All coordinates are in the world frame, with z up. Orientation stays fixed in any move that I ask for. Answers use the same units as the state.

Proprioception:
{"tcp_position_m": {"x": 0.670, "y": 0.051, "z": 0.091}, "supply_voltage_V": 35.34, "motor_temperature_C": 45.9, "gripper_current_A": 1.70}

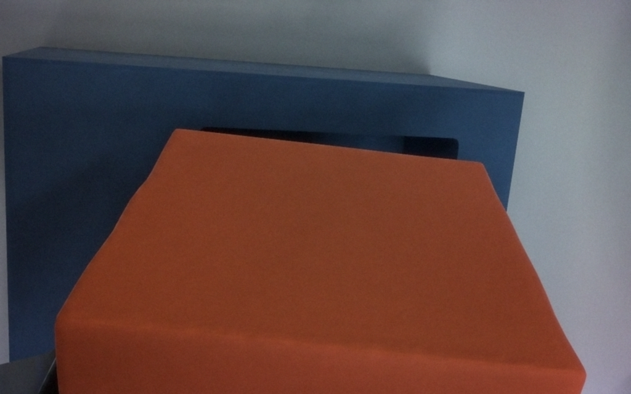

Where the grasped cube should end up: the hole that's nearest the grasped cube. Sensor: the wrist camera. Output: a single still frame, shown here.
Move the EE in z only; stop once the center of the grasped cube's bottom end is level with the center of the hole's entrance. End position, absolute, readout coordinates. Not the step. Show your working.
Now at {"x": 0.670, "y": 0.051, "z": 0.091}
Move by {"x": 0.000, "y": 0.000, "z": -0.014}
x: 0.670 + 0.000 = 0.670
y: 0.051 + 0.000 = 0.051
z: 0.091 - 0.014 = 0.077
Final answer: {"x": 0.670, "y": 0.051, "z": 0.077}
